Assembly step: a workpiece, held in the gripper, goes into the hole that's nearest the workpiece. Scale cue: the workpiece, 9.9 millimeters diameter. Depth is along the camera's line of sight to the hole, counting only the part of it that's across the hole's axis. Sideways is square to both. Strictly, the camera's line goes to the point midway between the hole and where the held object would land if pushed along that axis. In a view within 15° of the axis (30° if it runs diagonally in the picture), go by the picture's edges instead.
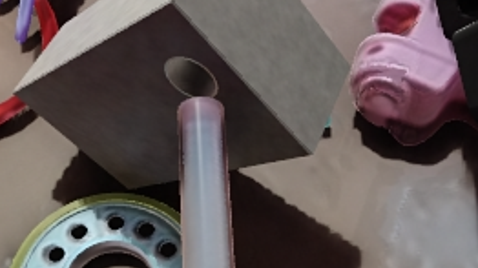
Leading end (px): (200, 109)
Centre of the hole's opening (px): (191, 78)
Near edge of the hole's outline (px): (198, 64)
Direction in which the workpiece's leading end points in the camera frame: [-0.05, -0.92, 0.39]
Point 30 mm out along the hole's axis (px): (126, 188)
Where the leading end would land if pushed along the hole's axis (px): (210, 92)
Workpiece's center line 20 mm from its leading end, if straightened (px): (159, 182)
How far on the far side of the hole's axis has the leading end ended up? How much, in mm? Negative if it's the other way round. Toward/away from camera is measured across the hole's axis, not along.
+0.7
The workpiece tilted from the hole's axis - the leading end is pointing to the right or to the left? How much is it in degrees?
26.8 degrees left
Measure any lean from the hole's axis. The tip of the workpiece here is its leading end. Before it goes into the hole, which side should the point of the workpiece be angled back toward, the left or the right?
It should be angled back toward the right.
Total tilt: 27.1 degrees
